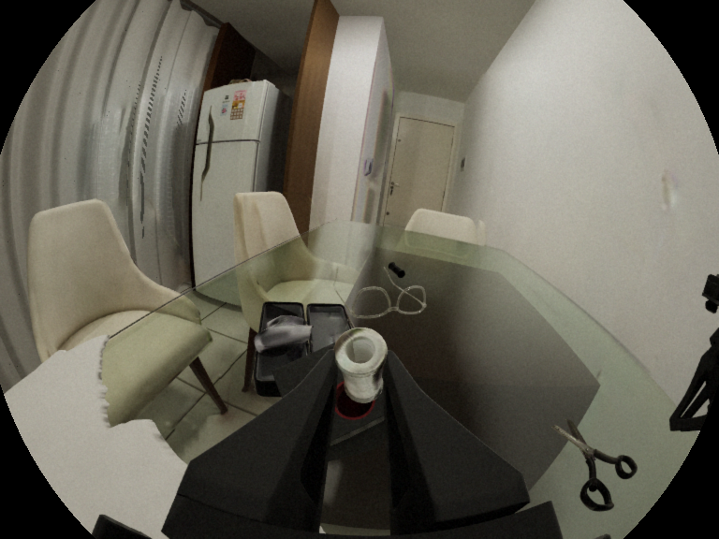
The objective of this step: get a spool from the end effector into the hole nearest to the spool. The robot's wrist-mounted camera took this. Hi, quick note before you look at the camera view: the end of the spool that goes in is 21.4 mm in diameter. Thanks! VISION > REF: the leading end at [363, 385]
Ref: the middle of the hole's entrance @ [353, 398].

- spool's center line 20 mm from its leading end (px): [362, 374]
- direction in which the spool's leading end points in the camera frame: [0.05, 0.66, 0.75]
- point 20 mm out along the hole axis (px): [350, 392]
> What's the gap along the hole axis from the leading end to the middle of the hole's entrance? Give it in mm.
Can't tell exactly from nearly end-on: probably 33 to 52 mm. A side view would settle it.
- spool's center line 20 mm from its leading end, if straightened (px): [362, 374]
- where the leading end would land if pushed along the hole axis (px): [365, 399]
